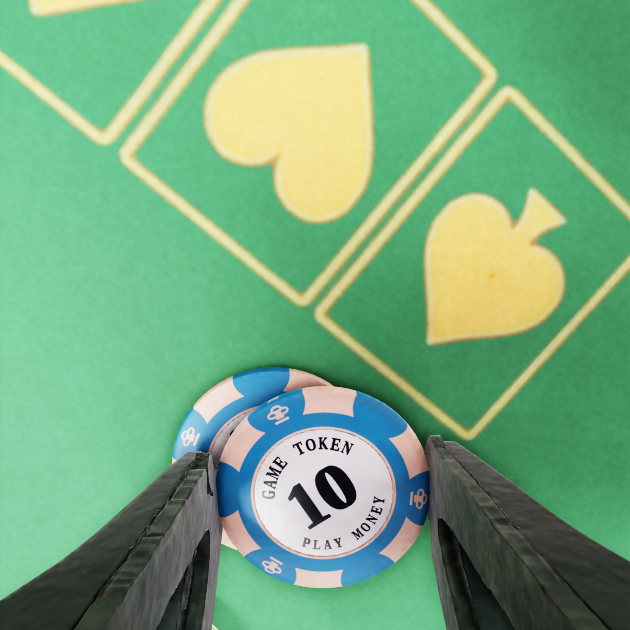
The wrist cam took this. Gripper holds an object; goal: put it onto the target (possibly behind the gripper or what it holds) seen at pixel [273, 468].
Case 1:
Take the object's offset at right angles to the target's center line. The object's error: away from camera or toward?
Away from the camera.

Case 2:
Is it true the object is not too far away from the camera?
No

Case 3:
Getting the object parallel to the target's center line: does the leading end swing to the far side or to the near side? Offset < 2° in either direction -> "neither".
neither

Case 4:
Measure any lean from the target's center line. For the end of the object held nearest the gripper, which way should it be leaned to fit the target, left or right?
right

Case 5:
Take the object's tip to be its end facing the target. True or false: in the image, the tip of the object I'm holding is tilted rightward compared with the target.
True

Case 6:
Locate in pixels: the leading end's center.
(323, 485)

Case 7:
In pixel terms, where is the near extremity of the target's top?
(265, 371)

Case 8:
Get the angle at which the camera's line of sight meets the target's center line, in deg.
28°

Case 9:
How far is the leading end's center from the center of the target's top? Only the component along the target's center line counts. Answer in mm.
5.6 mm

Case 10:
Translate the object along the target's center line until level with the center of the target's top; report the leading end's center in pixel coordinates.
(320, 470)
